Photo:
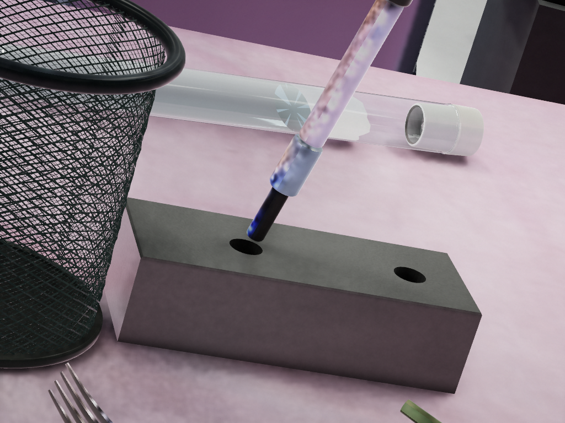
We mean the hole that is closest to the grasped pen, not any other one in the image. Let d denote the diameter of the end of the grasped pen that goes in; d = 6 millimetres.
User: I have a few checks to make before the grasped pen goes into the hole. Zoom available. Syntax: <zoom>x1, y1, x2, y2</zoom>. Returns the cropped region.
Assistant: <zoom>180, 160, 310, 290</zoom>
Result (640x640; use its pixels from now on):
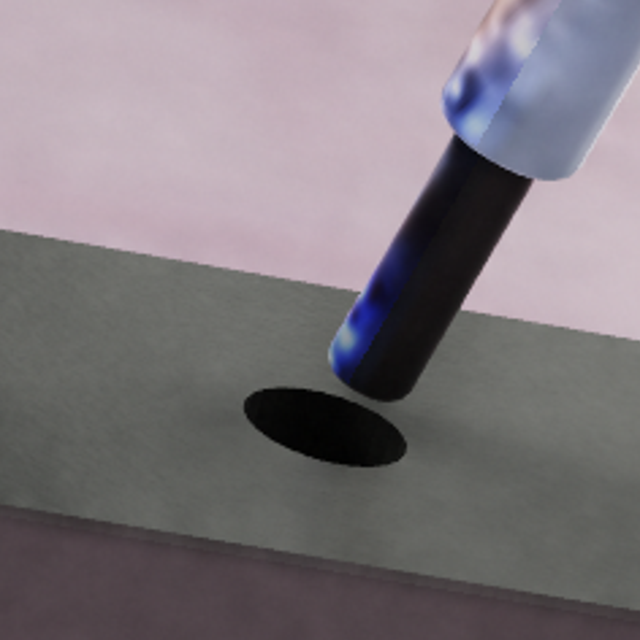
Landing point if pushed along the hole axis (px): [354, 407]
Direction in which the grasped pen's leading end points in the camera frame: [-0.47, 0.81, 0.36]
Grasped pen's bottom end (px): [362, 382]
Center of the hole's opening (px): [325, 426]
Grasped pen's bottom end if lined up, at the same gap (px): [332, 401]
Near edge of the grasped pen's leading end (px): [357, 399]
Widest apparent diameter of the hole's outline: 169 px
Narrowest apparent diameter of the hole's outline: 66 px
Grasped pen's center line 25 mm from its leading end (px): [546, 68]
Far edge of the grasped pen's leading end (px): [367, 365]
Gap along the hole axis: 1.9 mm
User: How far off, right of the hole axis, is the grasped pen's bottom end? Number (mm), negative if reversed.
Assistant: 1.5
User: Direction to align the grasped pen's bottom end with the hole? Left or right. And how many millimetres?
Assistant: Left, 1.5 mm
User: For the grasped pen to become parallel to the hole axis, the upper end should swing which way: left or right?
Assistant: Left
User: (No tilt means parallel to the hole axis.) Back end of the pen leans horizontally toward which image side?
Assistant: Right
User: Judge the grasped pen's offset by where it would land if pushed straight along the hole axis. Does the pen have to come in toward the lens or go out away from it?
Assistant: in
